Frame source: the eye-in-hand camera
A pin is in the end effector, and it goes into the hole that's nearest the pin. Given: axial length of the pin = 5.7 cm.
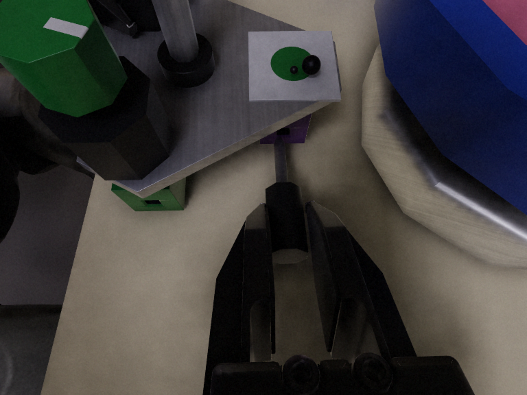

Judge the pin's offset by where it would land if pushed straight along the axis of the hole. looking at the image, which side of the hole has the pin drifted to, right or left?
left
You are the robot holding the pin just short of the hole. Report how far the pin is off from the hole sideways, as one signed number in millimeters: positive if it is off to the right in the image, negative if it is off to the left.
-2.4 mm
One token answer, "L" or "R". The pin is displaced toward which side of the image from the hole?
L
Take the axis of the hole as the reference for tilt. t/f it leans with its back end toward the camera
true
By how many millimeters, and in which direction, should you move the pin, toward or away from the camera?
2.2 mm away from the camera
